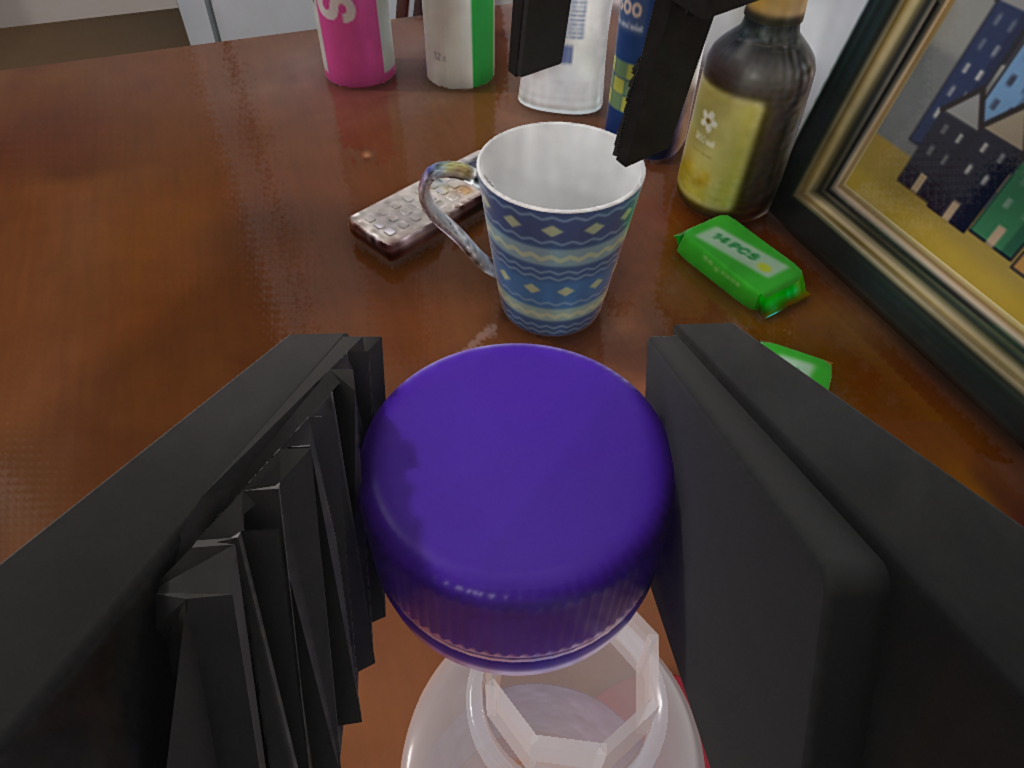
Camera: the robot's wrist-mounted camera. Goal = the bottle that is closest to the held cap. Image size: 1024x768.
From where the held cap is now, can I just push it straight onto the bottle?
Not yet. Move the held cap 8.7 mm right and 1.1 mm toward the camera. Then guide it straight on.
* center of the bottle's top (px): x=574, y=658
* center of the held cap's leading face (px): x=516, y=539
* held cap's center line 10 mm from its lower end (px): x=516, y=487
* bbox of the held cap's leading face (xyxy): [379, 431, 653, 677]
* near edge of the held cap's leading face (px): x=494, y=676
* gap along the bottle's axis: 28.1 mm
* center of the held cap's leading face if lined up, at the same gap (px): x=595, y=558
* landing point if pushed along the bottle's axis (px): x=512, y=641
